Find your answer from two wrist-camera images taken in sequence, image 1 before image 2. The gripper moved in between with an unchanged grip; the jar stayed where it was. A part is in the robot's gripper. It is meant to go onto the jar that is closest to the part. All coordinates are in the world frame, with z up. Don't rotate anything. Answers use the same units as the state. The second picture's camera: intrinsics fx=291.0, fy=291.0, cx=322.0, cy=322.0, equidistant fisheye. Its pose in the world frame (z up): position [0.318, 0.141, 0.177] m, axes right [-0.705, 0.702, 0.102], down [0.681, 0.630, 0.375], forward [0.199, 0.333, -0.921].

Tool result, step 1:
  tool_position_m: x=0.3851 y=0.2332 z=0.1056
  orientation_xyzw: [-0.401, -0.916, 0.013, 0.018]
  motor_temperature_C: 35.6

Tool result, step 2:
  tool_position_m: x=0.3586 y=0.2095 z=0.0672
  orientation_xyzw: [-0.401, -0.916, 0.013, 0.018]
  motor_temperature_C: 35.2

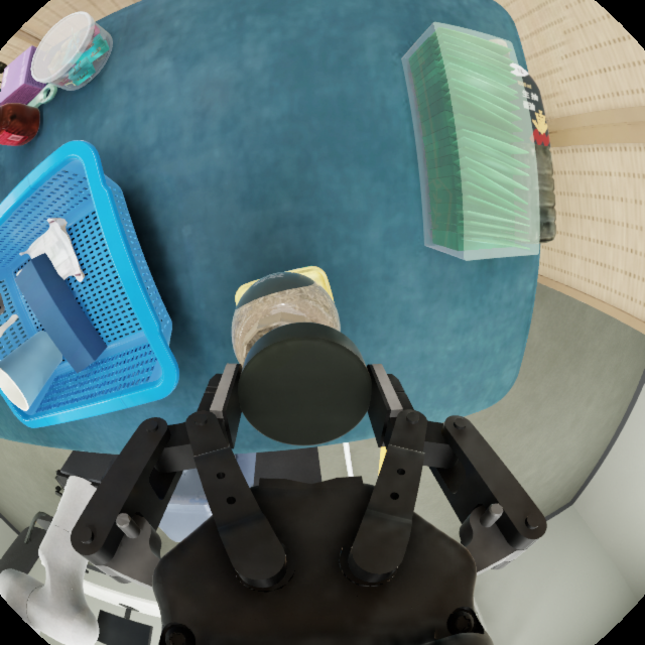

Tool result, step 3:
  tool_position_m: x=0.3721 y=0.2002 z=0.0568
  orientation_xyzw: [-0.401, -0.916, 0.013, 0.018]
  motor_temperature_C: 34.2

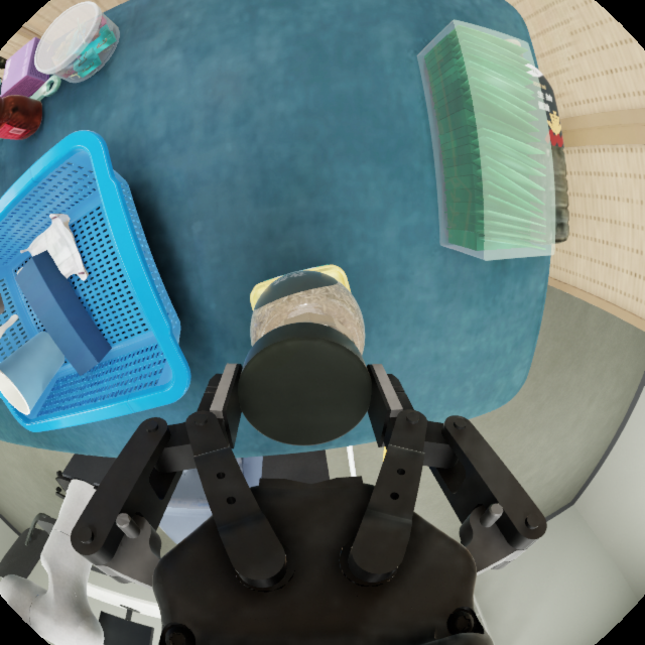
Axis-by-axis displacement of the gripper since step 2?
x=0.0135 y=-0.0093 z=-0.0104

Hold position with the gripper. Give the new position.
x=0.3721 y=0.2002 z=0.0568

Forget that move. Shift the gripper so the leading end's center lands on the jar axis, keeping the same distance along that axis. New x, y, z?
x=0.3717 y=0.2076 z=0.0568
